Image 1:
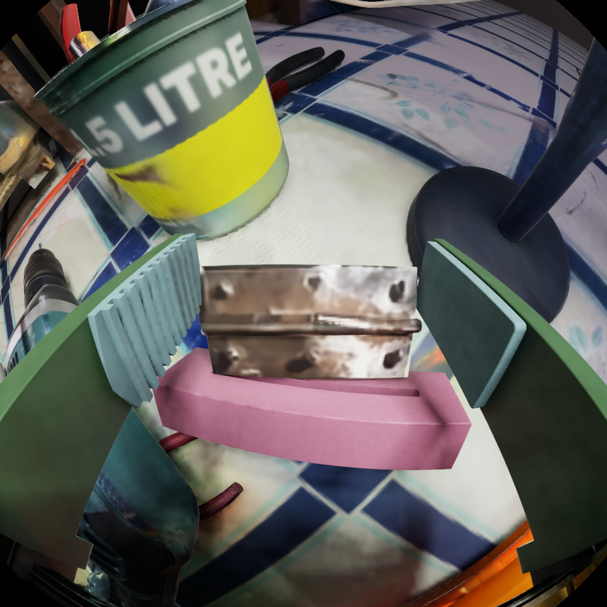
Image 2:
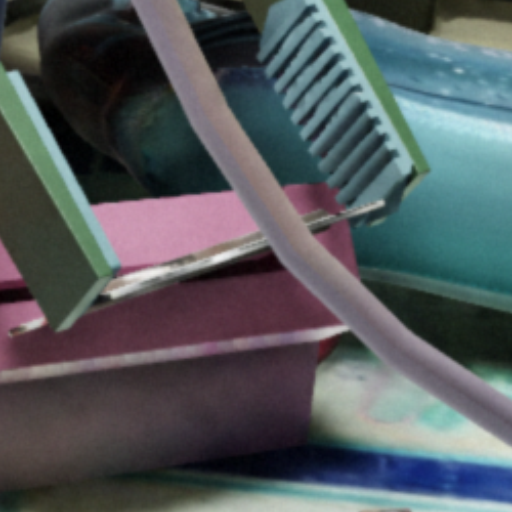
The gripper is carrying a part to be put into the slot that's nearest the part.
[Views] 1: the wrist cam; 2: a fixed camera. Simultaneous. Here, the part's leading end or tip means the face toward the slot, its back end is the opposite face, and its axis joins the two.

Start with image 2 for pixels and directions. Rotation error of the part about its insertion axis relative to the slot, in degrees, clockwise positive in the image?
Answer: -10
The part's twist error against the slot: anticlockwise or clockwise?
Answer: The twist error is anticlockwise.
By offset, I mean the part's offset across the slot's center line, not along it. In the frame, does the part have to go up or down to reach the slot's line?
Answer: It has to go up in the frame.
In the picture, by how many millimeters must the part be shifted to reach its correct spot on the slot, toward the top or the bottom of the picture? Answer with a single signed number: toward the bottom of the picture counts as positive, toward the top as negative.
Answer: -2.7 mm
